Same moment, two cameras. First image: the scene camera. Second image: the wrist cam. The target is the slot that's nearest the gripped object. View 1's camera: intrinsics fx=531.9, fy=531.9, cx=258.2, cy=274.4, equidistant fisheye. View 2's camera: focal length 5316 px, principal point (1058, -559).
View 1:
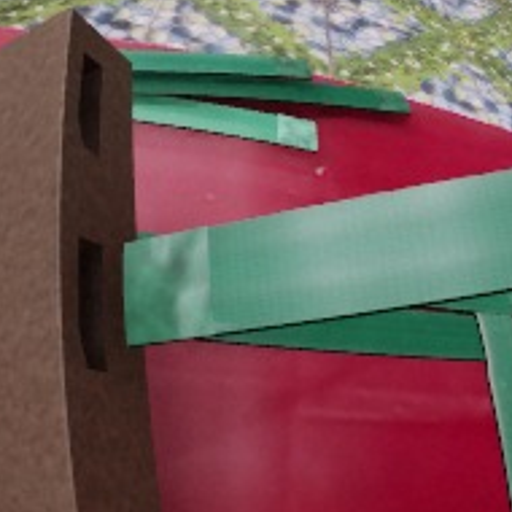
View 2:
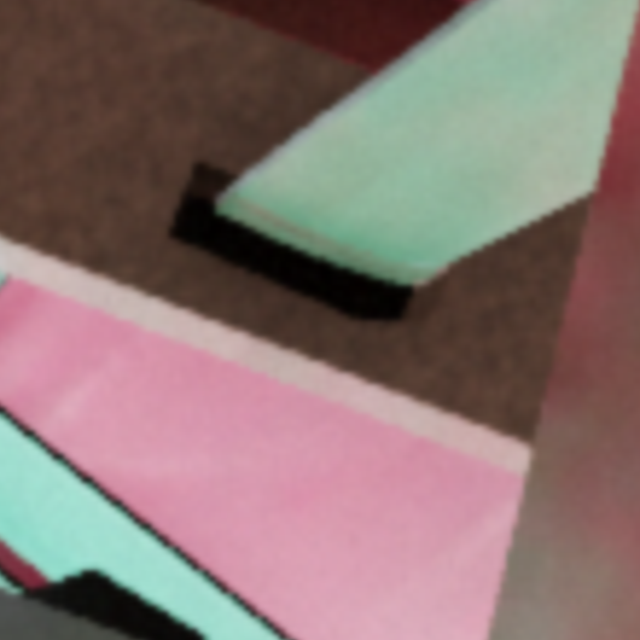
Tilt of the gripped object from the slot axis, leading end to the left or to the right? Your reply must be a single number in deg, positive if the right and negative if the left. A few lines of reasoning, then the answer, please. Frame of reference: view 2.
Leading end at (313, 245)
50 mm back along its center line: (412, 184)
If it were straight, that would be at (374, 197)
The difference has a component of 38.0 px to the right
At about 15.44 px/mm, that's 38.0 / 15.44 = 2.5 mm
Its tail end leans asin(2.5 / 50) = 3° that way, so its leading end points to the left
Final answer: -3

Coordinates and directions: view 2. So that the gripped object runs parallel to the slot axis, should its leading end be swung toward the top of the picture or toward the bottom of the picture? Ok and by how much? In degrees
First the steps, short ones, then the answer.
Leading end at (313, 245)
50 mm back along its center line: (412, 184)
If it were straight, that would be at (374, 197)
The difference has a component of 13.3 px toward the top of the picture
At about 15.51 px/mm, that's 13.3 / 15.51 = 0.9 mm
Its tail end leans asin(0.9 / 50) = 1° that way, so its leading end points toward the bottom of the picture
Final answer: 1° up
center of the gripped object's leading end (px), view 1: (125, 294)
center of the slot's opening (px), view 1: (91, 303)
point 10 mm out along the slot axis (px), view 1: (145, 290)
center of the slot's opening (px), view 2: (308, 252)
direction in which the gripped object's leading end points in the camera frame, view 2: [-0.26, 0.22, 0.94]
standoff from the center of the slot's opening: 6.6 mm
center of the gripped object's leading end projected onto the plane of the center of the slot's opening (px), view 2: (306, 251)
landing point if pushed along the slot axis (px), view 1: (91, 302)
